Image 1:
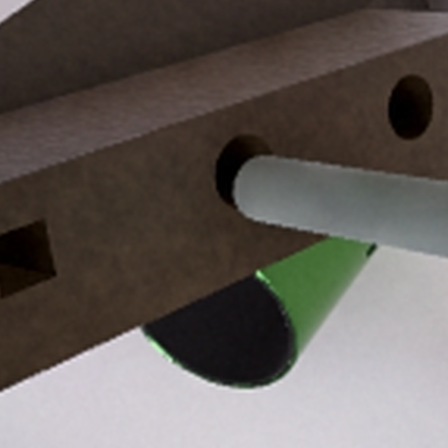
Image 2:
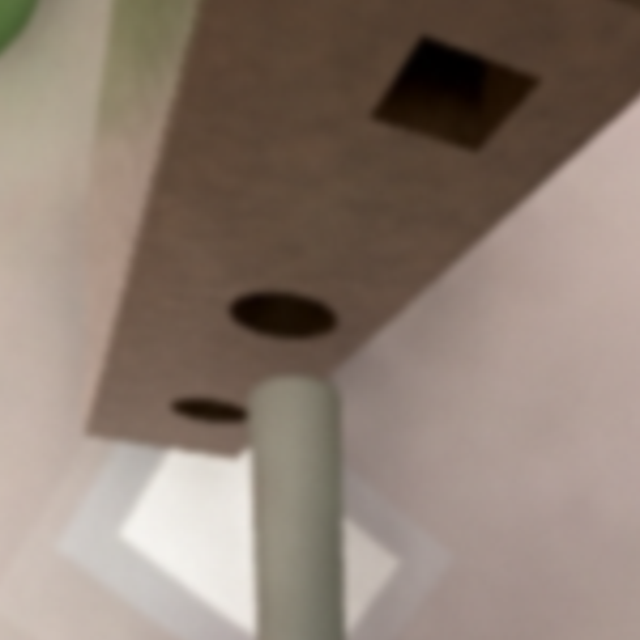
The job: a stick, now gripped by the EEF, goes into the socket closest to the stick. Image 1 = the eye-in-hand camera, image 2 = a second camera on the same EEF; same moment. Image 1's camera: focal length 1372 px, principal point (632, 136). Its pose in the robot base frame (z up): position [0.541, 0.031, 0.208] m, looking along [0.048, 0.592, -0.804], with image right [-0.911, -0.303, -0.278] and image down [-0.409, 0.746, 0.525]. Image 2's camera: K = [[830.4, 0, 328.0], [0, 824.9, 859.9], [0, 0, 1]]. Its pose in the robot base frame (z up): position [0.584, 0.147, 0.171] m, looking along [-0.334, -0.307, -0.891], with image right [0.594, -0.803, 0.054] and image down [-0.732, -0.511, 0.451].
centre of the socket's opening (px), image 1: (245, 171)
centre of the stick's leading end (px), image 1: (259, 187)
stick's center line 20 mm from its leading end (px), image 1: (363, 205)
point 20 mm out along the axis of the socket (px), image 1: (361, 188)
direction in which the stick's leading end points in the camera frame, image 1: [-0.76, -0.07, 0.65]
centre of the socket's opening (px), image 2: (283, 316)
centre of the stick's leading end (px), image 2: (294, 394)
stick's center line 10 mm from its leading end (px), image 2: (297, 514)
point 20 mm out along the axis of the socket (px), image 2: (270, 552)
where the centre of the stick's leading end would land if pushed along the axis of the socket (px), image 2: (300, 297)
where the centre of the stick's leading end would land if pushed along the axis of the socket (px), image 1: (218, 181)
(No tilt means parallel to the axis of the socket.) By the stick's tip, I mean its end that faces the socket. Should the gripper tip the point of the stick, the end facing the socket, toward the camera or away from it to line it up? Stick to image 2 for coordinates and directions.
Toward the camera
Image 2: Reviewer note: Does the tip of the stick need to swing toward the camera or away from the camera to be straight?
The tip needs to swing 7° toward the camera.
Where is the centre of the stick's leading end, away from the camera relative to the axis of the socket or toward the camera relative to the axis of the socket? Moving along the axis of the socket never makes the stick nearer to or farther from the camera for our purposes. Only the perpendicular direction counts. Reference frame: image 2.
toward
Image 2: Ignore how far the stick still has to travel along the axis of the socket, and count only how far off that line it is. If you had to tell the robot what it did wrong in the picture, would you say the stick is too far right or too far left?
I'd say it's too far right.
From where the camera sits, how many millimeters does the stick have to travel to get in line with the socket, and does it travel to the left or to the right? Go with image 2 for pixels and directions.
1.3 mm, to the left
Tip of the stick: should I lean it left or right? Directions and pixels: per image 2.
Right.
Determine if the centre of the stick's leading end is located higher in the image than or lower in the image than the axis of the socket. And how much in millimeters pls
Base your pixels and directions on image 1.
1.7 mm lower
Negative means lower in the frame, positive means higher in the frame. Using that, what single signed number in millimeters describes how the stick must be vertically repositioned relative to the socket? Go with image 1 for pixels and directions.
+1.7 mm
